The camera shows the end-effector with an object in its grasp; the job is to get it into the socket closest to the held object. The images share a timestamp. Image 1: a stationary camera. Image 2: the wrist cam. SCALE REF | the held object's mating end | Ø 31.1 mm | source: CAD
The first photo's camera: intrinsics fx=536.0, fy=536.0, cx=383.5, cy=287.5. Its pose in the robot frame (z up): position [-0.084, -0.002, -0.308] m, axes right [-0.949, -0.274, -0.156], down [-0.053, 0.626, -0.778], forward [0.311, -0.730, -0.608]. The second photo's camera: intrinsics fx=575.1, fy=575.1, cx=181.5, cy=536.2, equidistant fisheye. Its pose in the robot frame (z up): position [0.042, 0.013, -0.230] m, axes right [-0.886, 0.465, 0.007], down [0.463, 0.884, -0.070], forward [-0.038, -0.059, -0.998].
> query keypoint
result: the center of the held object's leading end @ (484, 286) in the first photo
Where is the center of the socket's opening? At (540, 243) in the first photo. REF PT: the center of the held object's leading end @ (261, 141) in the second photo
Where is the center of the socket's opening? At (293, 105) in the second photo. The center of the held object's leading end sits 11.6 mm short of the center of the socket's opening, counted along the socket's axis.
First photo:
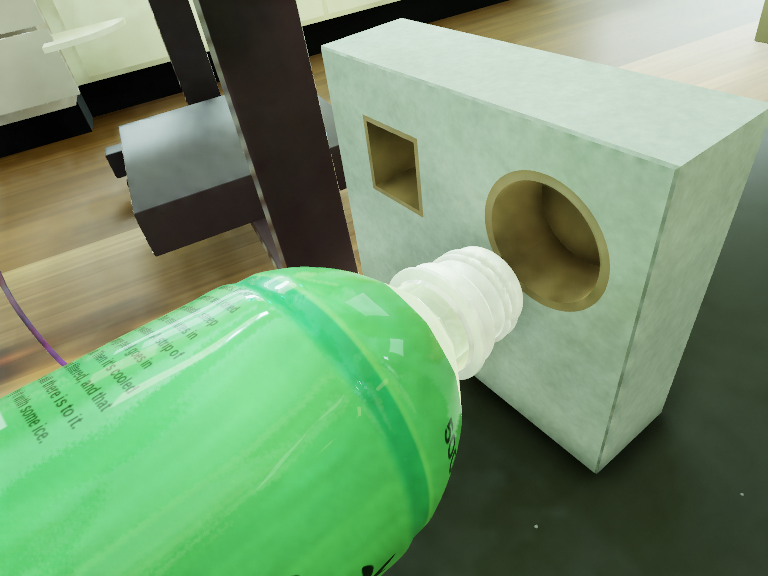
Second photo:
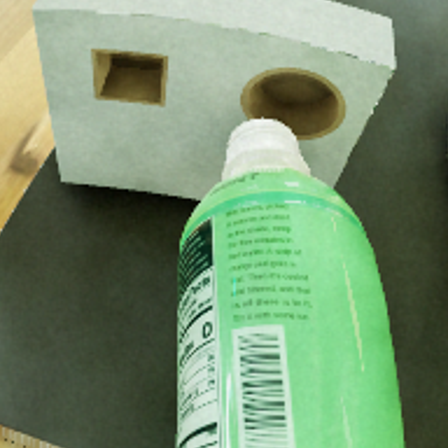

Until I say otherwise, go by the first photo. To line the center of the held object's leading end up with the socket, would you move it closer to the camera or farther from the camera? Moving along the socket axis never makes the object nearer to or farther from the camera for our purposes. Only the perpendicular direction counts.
closer
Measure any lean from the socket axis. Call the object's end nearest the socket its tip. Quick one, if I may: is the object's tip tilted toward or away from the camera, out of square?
Away
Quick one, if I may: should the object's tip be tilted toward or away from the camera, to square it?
Toward
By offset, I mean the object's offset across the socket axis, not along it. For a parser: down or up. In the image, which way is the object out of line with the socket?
down
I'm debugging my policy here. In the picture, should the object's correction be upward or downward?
Upward
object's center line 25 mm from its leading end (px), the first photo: (426, 330)
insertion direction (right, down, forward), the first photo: [0.79, -0.47, 0.40]
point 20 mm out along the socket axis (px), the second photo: (289, 139)
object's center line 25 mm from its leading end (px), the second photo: (266, 183)
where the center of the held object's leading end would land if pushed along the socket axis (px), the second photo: (264, 122)
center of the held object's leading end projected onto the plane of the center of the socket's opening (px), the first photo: (513, 267)
